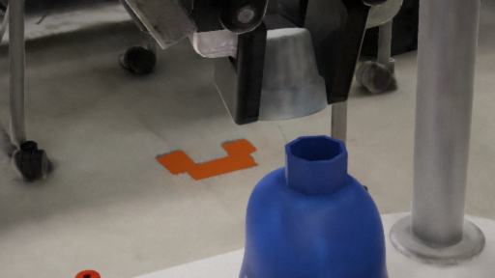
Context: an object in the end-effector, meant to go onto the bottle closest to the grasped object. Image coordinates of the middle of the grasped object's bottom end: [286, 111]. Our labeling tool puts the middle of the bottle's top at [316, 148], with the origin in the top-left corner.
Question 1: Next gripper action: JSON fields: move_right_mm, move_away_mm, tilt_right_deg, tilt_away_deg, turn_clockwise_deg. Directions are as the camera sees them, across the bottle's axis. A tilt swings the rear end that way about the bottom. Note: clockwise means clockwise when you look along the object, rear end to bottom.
{"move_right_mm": 9.0, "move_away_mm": 2.8, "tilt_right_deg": 7, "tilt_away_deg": -13, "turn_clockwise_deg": 0}

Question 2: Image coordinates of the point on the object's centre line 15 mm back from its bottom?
[279, 61]

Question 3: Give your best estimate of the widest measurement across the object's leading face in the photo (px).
84

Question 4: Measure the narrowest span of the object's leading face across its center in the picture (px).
17

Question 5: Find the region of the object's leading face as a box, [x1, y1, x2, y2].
[245, 101, 327, 122]

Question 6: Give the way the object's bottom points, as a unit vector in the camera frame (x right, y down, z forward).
[0.14, 0.96, 0.23]

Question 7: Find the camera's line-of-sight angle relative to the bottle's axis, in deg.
62.9

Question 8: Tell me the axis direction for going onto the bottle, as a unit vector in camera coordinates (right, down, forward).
[0.02, 0.89, 0.45]

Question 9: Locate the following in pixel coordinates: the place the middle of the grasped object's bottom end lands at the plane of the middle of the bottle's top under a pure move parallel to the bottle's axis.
[286, 153]

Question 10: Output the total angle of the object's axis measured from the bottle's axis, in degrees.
14.6
